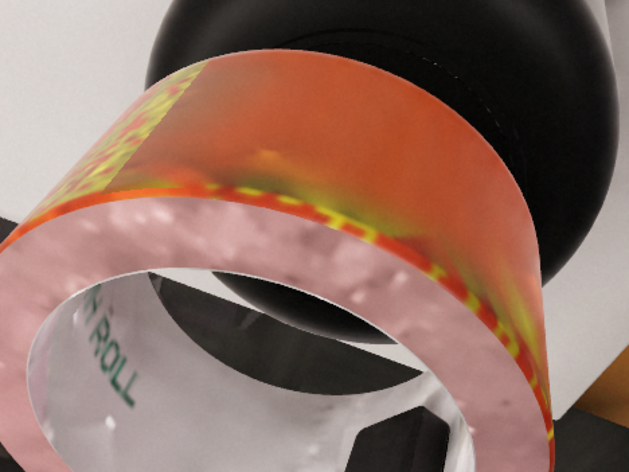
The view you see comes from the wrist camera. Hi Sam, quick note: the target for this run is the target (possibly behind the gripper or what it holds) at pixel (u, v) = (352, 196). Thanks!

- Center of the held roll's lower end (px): [303, 275]
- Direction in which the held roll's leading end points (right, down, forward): [0.20, -0.65, 0.73]
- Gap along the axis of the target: 23.2 mm
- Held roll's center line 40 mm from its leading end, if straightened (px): [257, 412]
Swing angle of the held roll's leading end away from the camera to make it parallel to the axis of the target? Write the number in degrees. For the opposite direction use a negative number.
-1
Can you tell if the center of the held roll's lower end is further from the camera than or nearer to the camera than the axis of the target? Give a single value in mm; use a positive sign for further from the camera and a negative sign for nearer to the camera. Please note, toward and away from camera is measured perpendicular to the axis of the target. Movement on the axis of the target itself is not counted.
+8.4
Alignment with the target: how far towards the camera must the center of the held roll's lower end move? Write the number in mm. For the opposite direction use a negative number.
+8.4
